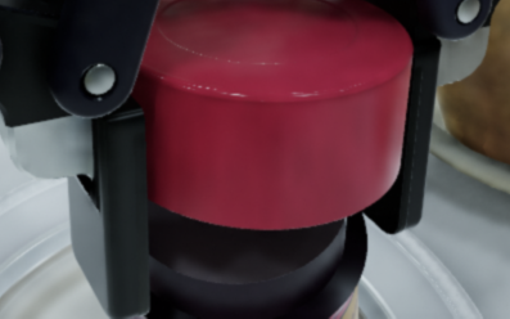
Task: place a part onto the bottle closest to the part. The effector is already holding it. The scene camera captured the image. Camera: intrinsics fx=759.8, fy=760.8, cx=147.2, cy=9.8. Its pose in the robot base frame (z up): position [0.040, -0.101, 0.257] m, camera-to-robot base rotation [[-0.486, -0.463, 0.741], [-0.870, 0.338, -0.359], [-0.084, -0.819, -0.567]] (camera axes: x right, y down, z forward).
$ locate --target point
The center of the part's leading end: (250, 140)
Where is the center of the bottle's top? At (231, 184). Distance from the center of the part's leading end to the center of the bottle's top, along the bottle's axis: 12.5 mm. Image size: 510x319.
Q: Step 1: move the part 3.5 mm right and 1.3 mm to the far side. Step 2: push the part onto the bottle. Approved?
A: No. That move goes the wrong way. Tilt the part's upper end 3° left and 14° to the near side, pivoting on its leading end. Shift the part 3.5 mm left and 1.3 mm to the far side. Then push it straight on.
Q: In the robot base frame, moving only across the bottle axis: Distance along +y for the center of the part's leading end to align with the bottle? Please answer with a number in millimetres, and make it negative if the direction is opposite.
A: 2.2
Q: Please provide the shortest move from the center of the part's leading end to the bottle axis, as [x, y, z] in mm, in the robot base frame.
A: [3.1, 2.2, 0.0]
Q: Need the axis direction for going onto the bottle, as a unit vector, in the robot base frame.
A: [0.00, 0.00, -1.00]
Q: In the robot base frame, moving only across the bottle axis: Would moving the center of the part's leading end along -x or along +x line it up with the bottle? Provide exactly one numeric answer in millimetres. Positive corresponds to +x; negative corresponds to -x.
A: 3.1
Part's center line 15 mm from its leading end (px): (253, 62)
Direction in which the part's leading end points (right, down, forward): [0.01, 0.93, 0.36]
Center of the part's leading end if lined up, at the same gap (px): (229, 135)
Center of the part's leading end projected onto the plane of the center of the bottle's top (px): (250, 190)
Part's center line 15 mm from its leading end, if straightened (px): (249, 74)
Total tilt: 14°
